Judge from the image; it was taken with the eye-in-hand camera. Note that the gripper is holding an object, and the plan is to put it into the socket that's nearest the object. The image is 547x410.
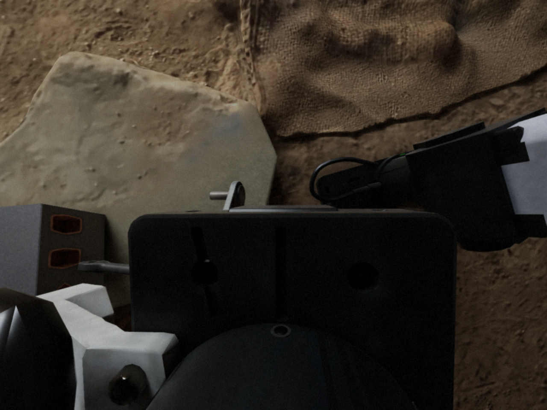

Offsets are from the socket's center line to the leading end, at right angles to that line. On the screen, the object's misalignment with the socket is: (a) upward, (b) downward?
(b) downward
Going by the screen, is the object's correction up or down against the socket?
The correction is up on the screen.
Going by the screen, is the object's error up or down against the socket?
The error is down on the screen.
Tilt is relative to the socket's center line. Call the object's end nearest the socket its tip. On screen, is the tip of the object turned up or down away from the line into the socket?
up
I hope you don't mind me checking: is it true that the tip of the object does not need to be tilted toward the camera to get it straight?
No
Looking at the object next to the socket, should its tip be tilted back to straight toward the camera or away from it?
Its tip should be tilted back toward the camera.
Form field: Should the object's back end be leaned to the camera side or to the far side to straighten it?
The back end should be leaned 13° to the far side.
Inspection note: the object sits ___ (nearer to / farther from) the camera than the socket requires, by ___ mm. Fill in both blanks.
Farther from, 3.4 mm
